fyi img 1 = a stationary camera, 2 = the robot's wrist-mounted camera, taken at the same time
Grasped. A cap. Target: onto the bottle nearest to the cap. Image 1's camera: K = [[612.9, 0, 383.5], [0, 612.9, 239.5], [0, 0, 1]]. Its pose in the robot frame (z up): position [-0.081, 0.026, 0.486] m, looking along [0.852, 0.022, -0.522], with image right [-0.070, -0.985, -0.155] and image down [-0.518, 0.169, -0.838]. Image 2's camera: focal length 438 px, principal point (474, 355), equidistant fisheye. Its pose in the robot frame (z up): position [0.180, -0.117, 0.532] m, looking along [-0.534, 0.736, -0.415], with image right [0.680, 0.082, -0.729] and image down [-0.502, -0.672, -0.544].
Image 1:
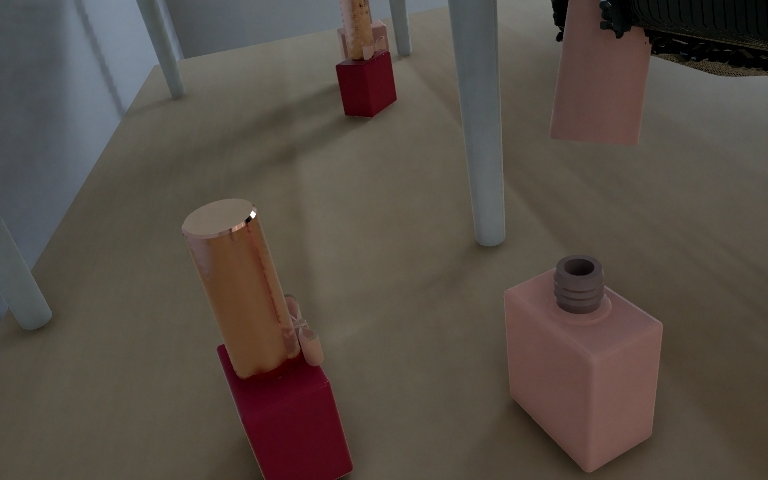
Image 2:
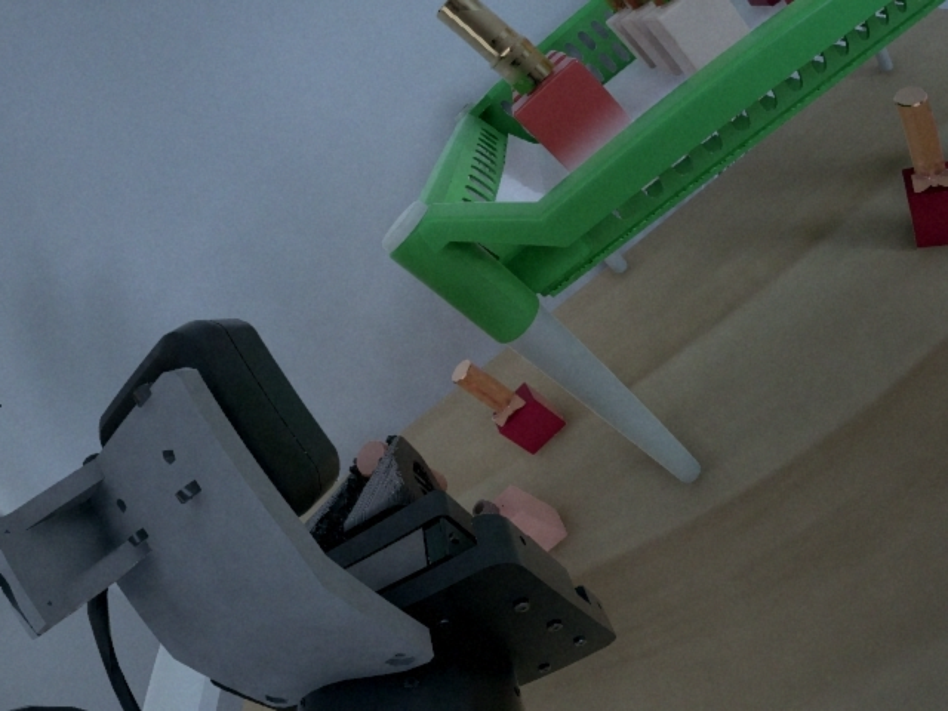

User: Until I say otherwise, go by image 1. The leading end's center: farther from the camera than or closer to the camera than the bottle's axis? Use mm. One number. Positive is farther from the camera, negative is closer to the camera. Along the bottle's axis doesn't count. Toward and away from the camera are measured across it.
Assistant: 0.9

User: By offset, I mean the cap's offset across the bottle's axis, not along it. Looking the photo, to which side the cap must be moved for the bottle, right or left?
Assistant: Left

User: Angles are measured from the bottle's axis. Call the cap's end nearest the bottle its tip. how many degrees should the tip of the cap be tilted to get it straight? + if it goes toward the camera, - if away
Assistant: -23°
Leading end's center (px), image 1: (592, 141)
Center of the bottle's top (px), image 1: (578, 267)
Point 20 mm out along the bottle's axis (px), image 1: (580, 189)
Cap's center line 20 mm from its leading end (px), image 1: (606, 37)
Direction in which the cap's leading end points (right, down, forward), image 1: [-0.07, 0.98, 0.20]
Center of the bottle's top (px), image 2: (479, 508)
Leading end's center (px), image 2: (431, 488)
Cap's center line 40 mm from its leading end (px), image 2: (376, 460)
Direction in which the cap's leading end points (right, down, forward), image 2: [0.46, 0.50, 0.73]
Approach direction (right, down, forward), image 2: [0.73, 0.54, 0.42]
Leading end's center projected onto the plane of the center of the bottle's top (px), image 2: (478, 512)
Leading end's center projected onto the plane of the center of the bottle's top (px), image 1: (589, 265)

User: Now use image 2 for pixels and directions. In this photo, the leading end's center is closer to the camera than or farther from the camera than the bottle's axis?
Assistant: Closer
